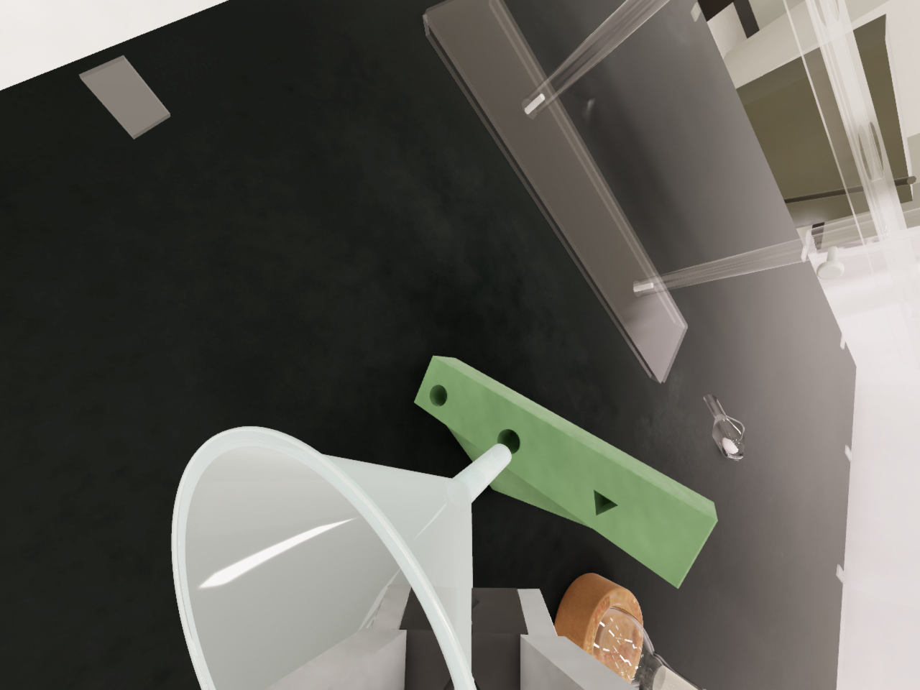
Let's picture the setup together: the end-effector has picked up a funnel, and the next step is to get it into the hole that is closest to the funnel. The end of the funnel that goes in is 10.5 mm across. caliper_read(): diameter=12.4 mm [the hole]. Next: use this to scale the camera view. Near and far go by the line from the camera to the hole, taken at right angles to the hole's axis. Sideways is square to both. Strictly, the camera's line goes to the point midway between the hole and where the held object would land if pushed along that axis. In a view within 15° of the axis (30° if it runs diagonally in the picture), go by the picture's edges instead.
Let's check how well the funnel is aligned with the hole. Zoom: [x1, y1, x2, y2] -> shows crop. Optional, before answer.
[440, 410, 540, 510]
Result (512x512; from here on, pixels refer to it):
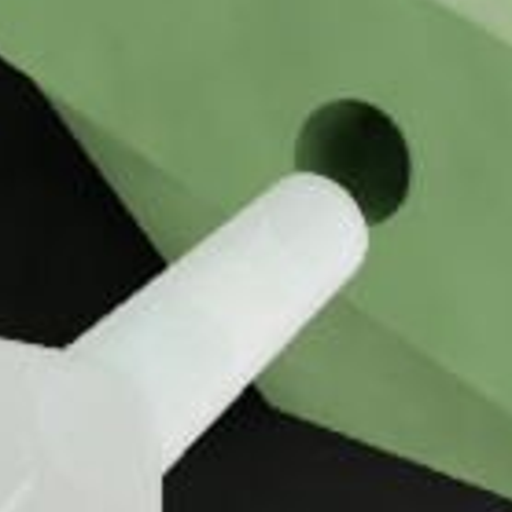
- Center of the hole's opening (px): [351, 163]
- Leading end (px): [314, 228]
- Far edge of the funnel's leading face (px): [268, 243]
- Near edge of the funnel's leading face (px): [361, 212]
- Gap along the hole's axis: 14.1 mm
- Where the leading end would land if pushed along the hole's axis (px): [378, 203]
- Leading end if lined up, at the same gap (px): [285, 184]
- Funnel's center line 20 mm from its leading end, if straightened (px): [204, 269]
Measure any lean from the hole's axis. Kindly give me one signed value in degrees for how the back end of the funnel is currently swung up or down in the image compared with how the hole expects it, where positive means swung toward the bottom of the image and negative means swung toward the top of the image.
+11°
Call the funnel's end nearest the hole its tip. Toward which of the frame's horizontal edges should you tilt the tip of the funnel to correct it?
Toward the bottom edge
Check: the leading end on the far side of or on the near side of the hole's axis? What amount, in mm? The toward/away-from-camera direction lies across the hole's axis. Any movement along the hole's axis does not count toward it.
Near side, 1.2 mm
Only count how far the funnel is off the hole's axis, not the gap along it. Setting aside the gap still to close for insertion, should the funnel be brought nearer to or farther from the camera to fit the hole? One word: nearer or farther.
farther
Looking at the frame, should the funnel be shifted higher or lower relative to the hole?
Higher
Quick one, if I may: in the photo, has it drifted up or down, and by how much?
Down, 4.4 mm
